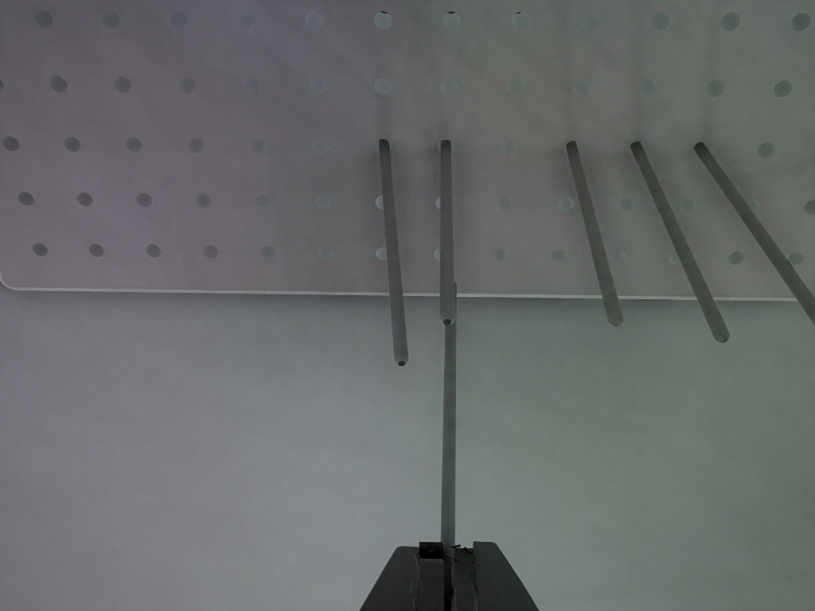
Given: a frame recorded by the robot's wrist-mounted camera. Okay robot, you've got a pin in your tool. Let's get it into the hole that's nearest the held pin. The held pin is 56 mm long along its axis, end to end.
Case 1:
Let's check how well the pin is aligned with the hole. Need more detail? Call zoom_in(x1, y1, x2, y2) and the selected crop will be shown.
zoom_in(340, 190, 590, 440)
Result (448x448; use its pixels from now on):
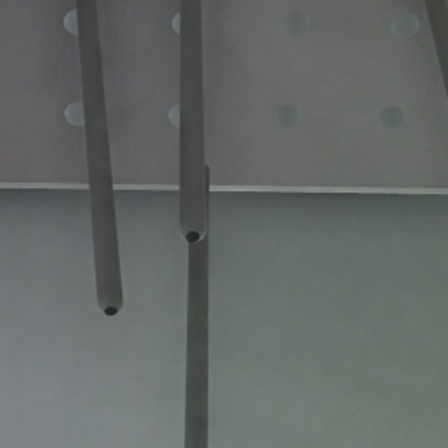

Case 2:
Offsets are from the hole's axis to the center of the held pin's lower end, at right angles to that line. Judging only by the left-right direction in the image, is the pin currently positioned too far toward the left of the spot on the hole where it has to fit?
No

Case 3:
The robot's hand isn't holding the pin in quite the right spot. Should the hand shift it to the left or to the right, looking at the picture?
It should shift it to the left.

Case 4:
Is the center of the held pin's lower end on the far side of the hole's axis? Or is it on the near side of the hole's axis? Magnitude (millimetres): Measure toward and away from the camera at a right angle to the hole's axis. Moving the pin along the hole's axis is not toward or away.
2.3 mm to the near side

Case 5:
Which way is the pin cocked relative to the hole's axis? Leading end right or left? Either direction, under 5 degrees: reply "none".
none

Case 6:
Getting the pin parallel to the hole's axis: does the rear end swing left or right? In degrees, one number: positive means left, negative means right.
-1

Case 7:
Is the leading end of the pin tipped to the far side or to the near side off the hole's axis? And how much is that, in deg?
8 degrees to the near side

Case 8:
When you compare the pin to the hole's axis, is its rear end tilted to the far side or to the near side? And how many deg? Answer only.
8 degrees to the far side

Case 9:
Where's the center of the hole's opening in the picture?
(182, 115)

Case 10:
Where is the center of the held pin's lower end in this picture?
(199, 166)

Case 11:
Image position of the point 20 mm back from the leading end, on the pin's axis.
(197, 334)

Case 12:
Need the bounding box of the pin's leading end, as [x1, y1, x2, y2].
[190, 158, 209, 173]

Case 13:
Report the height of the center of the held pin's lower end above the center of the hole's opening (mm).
12.6

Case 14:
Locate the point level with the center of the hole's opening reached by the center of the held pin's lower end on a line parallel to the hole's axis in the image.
(198, 93)

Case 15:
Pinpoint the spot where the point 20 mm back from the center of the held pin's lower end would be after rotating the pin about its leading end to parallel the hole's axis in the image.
(202, 308)
